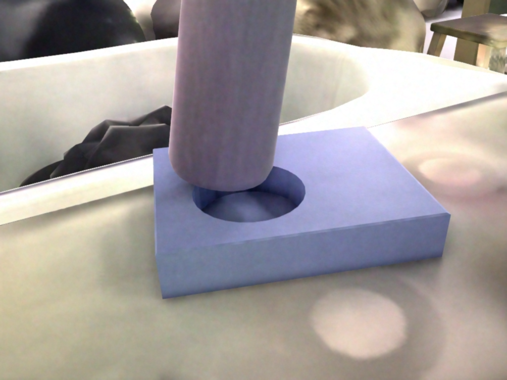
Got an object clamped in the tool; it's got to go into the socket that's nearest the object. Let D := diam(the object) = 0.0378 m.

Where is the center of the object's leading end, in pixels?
(220, 166)
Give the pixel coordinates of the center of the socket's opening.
(248, 190)
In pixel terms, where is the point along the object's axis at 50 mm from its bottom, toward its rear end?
(236, 27)
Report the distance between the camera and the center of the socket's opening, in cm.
17.2 cm
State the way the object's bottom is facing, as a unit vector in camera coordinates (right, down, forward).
[-0.13, 0.85, 0.52]
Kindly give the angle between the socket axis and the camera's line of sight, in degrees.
59°
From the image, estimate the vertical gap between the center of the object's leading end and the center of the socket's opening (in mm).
5 mm
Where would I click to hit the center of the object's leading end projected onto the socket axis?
(248, 178)
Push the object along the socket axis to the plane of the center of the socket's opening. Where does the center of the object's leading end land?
(221, 178)
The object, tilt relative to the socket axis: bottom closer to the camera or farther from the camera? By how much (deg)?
farther, 1°
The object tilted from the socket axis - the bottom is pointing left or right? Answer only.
left
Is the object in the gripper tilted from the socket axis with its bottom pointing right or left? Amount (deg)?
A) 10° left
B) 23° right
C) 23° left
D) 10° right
A
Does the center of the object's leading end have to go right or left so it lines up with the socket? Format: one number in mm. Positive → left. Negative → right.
-10
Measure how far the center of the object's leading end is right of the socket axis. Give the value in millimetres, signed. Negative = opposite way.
-10
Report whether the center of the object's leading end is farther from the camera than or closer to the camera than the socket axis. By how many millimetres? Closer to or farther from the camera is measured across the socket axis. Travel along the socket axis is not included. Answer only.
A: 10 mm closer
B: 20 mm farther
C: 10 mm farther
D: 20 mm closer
C
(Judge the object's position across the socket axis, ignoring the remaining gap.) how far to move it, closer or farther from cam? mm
closer, 10 mm
